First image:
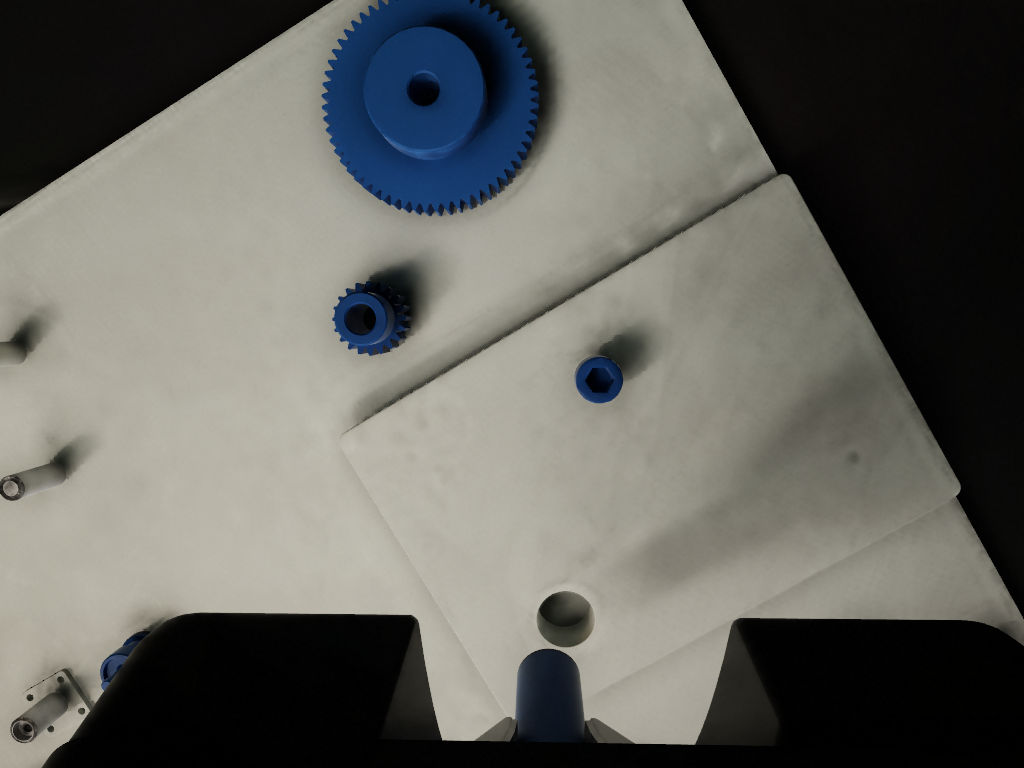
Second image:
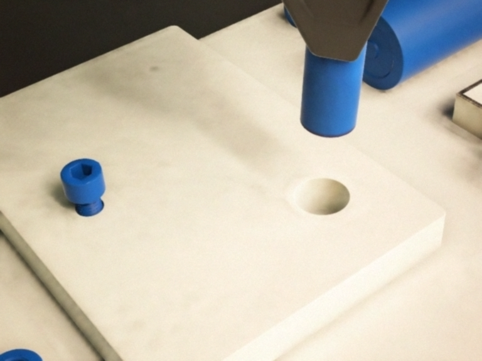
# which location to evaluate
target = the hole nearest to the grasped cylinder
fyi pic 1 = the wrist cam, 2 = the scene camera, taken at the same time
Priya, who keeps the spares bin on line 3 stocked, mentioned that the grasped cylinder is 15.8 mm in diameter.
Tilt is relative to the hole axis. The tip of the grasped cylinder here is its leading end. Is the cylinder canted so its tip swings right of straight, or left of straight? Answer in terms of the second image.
Left
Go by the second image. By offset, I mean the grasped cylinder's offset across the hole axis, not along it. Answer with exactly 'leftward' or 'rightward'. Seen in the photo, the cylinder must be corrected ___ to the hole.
leftward
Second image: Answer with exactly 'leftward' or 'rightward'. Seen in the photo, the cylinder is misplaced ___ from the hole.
rightward
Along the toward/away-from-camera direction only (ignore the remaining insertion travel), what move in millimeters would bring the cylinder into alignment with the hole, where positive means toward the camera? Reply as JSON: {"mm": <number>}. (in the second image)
{"mm": -6}
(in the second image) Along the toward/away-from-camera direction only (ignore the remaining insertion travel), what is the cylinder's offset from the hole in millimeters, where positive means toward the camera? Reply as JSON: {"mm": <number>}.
{"mm": 6}
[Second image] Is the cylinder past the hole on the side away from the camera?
No
